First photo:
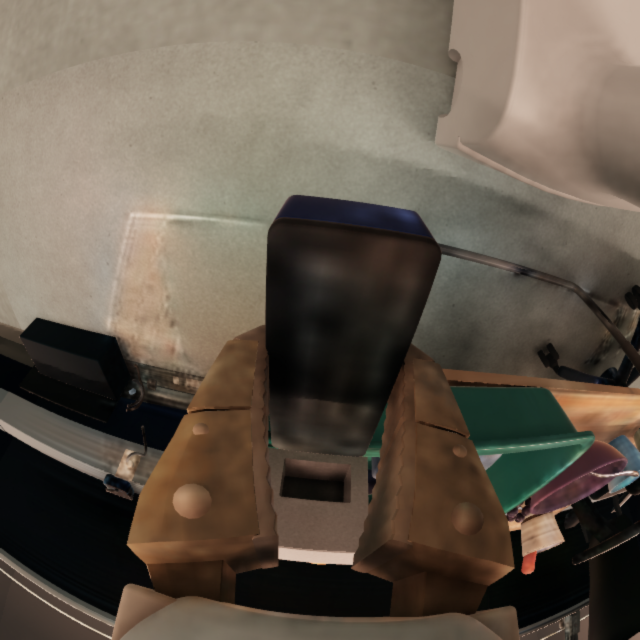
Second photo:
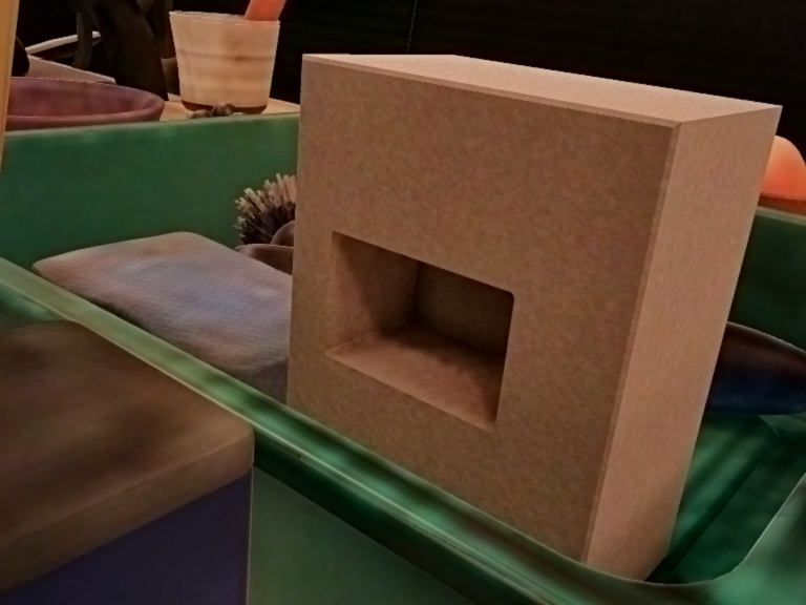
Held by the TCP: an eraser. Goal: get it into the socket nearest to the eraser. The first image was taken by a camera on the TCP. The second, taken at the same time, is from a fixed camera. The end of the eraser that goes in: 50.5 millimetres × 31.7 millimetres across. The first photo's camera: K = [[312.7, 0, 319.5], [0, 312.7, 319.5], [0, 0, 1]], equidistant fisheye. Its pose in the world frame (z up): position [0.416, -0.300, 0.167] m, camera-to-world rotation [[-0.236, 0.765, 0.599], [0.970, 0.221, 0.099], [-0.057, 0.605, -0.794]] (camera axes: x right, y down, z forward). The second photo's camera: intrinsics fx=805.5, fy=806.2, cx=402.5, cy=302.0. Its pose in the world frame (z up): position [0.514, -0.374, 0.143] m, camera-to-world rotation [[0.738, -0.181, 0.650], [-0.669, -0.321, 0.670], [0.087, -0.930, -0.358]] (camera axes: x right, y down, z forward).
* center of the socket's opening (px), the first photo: (316, 480)
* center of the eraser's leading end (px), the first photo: (319, 430)
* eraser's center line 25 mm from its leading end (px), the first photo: (324, 404)
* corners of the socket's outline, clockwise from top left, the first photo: (284, 457), (351, 464), (350, 502), (278, 496)
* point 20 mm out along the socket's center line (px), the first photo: (319, 469)
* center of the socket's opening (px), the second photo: (408, 327)
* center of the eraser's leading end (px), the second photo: (159, 452)
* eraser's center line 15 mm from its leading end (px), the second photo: (70, 489)
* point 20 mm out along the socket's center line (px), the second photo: (347, 351)
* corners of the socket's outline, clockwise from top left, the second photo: (331, 230), (515, 293), (493, 434), (323, 354)
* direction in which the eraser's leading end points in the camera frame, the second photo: [0.64, -0.22, 0.74]
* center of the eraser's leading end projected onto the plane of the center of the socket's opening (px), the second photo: (422, 341)
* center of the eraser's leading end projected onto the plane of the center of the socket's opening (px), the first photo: (311, 477)
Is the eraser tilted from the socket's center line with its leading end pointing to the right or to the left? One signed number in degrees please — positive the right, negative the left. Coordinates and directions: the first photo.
-0.1
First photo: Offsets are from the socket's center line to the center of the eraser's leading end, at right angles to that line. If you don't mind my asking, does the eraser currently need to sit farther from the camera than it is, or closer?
closer
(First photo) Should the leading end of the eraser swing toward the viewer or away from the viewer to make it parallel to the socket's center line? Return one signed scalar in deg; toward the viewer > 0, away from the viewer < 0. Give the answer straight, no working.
0.5
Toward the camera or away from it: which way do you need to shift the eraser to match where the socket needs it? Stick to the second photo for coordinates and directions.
Away
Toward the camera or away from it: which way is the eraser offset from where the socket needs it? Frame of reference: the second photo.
Toward
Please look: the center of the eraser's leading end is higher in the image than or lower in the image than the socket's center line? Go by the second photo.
lower
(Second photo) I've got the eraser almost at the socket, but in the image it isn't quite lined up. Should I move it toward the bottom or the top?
top
